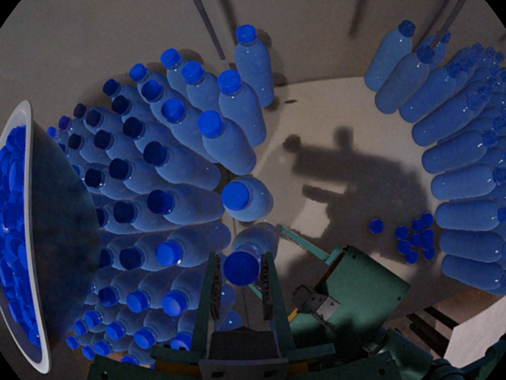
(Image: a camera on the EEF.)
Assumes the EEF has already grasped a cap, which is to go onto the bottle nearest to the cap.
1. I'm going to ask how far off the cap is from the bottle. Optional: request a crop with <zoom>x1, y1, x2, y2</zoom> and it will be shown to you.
<zoom>190, 230, 290, 330</zoom>
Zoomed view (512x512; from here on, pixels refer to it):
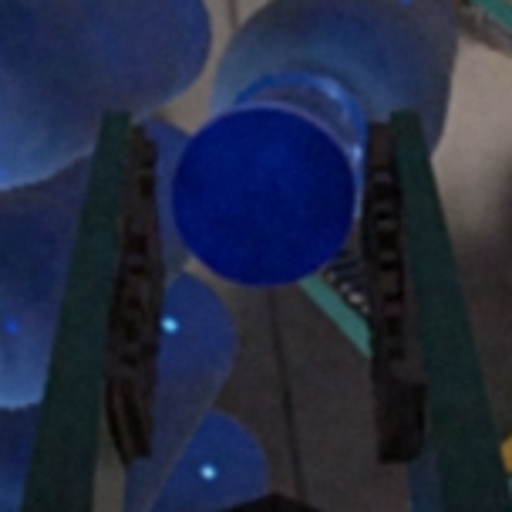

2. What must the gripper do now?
Swing the cap's rear end 11° left and 9° down in the image, pivoting on its leading end. Move the cap 2.2 mm left and 2.8 mm down in the image. Then guide it straight on.
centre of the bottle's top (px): (282, 163)
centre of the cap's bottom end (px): (263, 189)
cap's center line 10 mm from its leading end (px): (263, 196)
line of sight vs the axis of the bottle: 18°
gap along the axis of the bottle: 28.4 mm
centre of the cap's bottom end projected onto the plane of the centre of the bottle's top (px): (293, 149)
